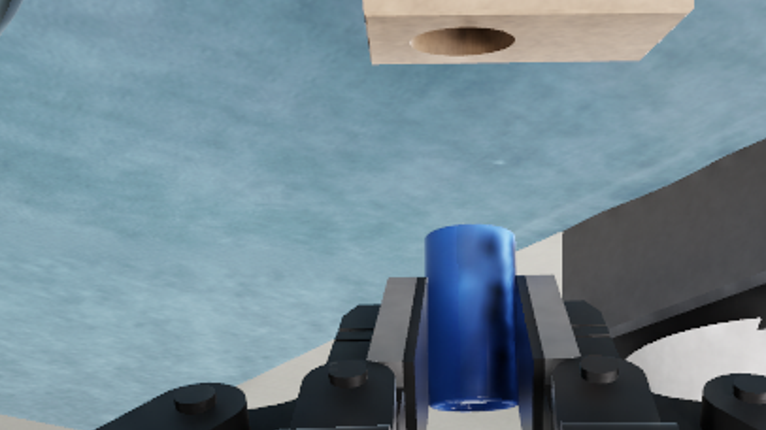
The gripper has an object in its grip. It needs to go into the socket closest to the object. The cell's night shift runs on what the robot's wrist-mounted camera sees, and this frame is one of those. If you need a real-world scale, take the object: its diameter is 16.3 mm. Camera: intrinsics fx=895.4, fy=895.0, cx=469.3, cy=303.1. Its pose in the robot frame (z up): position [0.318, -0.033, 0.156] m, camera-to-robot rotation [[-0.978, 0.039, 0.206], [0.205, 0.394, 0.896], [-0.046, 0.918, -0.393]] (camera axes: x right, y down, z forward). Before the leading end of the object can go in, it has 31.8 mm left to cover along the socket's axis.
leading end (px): (469, 237)
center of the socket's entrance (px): (462, 42)
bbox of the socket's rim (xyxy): [409, 27, 514, 56]
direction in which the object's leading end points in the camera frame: [-0.03, -0.97, 0.24]
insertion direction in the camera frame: [-0.03, -1.00, -0.02]
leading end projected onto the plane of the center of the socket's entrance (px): (463, 58)
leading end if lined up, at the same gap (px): (468, 234)
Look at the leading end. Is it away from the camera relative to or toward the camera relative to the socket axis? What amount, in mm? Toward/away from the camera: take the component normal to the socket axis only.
away, 10.7 mm
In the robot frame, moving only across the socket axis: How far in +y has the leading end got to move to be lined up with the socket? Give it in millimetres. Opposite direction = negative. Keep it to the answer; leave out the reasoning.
-9.5
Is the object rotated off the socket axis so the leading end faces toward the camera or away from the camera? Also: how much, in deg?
away, 15°
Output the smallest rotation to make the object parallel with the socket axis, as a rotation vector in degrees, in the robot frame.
[-15, 3, -1]
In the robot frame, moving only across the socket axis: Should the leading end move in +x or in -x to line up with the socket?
-x
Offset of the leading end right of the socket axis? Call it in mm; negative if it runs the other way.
+0.1
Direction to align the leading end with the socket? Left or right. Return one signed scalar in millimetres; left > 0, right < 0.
+0.1
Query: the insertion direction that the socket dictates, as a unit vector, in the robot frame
[-0.01, -0.42, -0.91]
